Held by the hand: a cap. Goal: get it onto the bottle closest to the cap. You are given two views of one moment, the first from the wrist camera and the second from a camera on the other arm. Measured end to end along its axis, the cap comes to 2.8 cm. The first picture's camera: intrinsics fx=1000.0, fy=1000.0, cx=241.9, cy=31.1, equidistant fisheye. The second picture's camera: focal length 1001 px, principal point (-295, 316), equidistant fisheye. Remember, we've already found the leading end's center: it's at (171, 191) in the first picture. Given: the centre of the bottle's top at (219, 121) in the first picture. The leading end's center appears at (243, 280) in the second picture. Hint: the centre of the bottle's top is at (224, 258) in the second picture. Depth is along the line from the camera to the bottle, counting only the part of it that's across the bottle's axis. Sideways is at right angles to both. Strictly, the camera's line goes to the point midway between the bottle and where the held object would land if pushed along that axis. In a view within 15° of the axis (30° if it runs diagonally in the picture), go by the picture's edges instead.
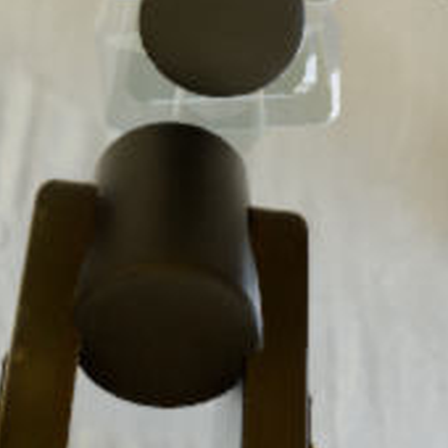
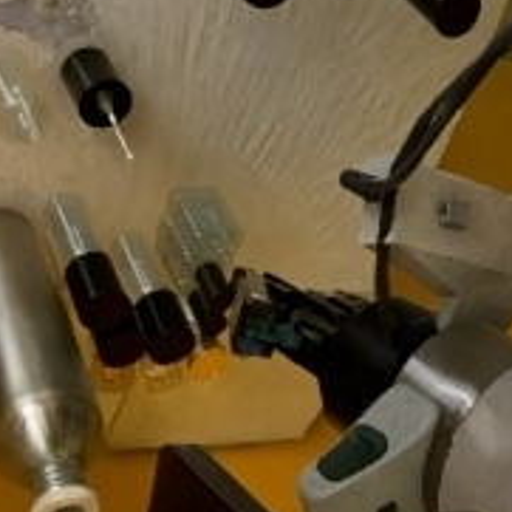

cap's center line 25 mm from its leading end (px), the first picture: (165, 327)
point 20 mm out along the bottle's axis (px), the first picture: (220, 205)
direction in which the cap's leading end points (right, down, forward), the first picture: [-0.04, -0.41, 0.91]
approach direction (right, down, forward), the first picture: [-0.03, -0.42, 0.91]
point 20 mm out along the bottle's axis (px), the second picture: (236, 280)
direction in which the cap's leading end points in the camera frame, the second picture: [0.02, -0.70, 0.71]
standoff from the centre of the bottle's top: 18 mm
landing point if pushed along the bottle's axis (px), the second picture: (232, 260)
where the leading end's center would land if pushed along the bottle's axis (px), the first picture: (176, 115)

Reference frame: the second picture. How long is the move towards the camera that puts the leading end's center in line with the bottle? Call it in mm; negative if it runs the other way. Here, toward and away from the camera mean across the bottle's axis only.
5

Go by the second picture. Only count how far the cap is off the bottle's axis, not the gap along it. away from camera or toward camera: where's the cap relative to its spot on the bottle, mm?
away from camera, 5 mm

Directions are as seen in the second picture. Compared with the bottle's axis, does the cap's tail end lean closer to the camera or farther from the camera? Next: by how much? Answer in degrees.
0°

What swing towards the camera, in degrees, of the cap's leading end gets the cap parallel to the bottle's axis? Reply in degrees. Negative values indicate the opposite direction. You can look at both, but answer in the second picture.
0

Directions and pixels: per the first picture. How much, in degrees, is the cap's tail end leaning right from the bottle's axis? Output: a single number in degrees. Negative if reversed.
1
